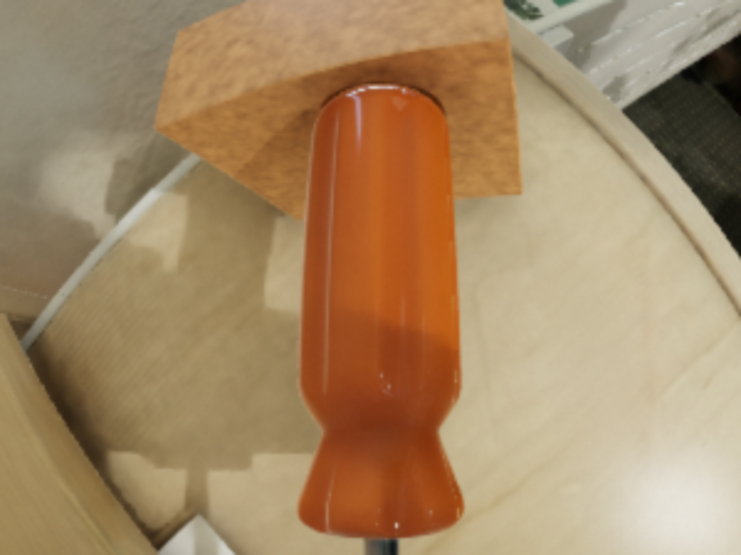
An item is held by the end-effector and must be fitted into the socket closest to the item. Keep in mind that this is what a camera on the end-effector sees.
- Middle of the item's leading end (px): x=381, y=119
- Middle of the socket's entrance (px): x=380, y=120
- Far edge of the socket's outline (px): x=380, y=151
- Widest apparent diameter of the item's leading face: 118 px
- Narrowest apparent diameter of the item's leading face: 74 px
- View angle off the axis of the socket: 56.0°
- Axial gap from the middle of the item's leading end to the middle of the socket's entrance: 4.2 mm
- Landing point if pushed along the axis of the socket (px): x=381, y=105

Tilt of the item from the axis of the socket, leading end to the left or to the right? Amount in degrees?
Right, 0.6°

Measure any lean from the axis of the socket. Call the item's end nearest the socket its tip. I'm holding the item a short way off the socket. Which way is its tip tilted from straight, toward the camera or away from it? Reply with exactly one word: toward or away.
away

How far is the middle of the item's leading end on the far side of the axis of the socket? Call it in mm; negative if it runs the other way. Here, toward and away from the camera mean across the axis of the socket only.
-6.3

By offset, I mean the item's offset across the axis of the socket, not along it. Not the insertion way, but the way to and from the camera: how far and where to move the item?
6.3 mm farther from the camera
